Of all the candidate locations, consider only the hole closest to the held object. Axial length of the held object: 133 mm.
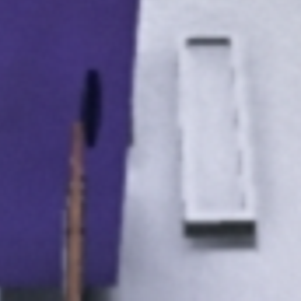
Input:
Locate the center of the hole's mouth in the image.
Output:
[91, 110]

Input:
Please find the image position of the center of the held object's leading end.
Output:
[76, 186]

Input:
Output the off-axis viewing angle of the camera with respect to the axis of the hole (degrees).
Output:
61

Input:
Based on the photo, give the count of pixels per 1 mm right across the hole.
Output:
5.1

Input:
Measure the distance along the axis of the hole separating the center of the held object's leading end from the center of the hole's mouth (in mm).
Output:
16.9

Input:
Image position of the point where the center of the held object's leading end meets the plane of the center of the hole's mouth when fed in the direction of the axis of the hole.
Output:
[78, 103]

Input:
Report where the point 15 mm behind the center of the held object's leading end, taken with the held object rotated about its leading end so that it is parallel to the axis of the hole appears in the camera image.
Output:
[75, 267]

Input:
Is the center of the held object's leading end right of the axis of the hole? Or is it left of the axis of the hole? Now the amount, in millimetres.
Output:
2.5 mm left

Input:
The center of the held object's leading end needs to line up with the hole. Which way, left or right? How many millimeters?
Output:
2.5 mm right

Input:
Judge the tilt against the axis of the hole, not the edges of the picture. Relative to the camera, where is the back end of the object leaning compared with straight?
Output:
Toward the camera
